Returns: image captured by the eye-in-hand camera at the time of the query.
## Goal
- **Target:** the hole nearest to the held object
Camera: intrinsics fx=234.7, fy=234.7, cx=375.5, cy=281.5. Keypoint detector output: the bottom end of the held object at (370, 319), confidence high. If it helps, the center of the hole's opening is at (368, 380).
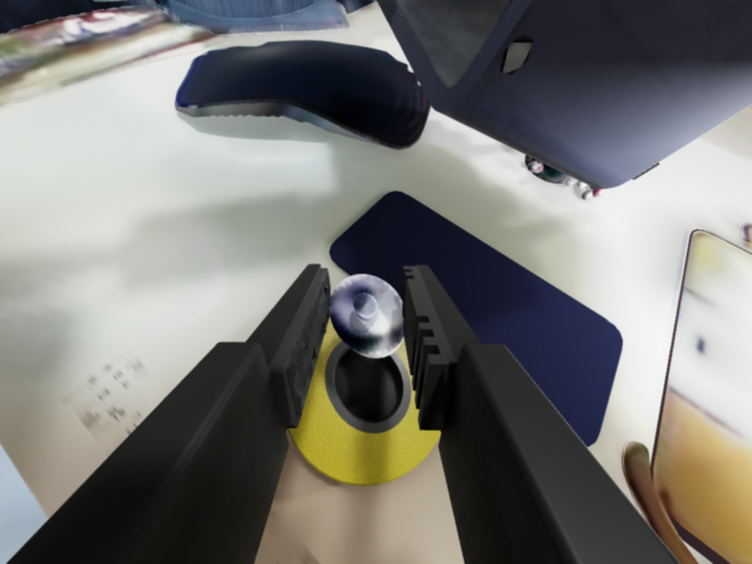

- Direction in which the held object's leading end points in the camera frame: [0.00, 0.32, 0.95]
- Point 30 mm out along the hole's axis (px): (373, 375)
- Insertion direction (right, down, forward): [-0.08, 0.43, 0.90]

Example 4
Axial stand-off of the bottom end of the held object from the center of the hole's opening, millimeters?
Unclear when looking along the axis: roughly 20 to 31 mm. A side view would settle it.
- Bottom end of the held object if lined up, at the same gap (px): (372, 376)
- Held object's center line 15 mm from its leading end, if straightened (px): (373, 303)
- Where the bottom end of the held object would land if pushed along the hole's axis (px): (366, 336)

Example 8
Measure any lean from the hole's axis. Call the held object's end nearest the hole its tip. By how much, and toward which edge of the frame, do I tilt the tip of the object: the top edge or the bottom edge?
6.7° toward the bottom edge

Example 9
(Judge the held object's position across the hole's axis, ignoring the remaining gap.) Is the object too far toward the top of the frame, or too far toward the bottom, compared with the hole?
Too far toward the top

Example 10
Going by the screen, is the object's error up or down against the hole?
The error is up on the screen.
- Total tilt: 8.3°
